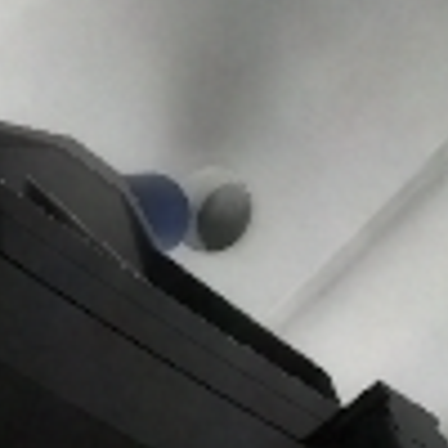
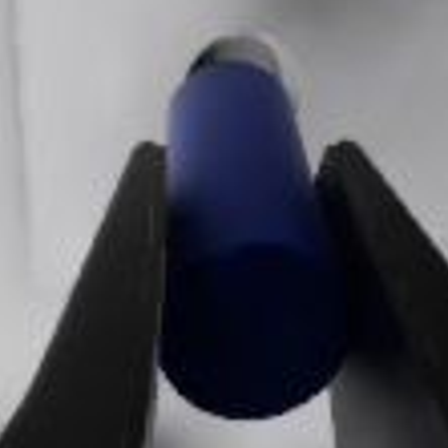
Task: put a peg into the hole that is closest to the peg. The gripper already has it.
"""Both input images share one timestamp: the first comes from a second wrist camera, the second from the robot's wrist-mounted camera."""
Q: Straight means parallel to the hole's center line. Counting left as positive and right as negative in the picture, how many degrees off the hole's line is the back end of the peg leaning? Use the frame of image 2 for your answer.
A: 7°
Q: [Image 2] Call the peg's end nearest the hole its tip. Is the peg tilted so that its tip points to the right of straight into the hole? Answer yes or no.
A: yes
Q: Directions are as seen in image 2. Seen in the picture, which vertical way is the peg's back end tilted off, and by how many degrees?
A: Down, 11°
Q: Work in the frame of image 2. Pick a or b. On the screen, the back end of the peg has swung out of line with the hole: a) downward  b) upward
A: a
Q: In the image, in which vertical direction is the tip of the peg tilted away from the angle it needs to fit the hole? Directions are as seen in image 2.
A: Up
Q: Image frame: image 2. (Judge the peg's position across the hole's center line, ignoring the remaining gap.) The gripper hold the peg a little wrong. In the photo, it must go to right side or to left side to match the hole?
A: Right side
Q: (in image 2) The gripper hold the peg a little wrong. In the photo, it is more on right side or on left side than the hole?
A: Left side
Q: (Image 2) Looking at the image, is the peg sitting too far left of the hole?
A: Yes
